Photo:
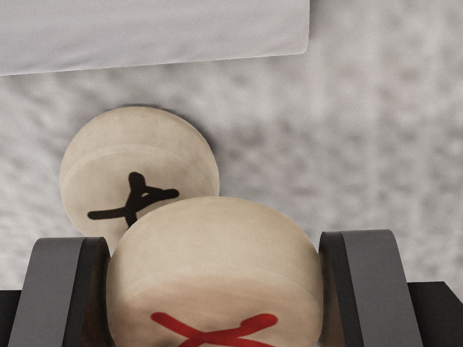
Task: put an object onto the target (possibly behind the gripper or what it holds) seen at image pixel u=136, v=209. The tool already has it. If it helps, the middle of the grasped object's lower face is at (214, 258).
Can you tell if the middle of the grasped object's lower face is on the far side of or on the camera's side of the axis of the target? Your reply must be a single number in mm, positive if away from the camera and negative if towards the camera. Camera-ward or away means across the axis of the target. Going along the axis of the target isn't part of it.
-13.4
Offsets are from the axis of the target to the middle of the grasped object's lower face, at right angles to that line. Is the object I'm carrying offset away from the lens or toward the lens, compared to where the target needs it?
It's offset toward the lens.
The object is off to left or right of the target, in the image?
Right
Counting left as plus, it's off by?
-11.0 mm
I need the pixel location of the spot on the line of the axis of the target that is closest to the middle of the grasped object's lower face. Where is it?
(122, 315)
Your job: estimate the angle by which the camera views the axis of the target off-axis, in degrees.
45.7°
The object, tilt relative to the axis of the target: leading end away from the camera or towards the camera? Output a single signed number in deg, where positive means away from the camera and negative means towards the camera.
-2.4
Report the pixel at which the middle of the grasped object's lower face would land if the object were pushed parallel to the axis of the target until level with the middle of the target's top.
(217, 148)
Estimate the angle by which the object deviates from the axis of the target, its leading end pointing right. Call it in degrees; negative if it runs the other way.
-1.2
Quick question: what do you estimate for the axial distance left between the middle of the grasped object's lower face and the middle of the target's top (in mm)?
20.1 mm
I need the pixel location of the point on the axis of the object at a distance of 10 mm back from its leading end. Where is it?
(214, 329)
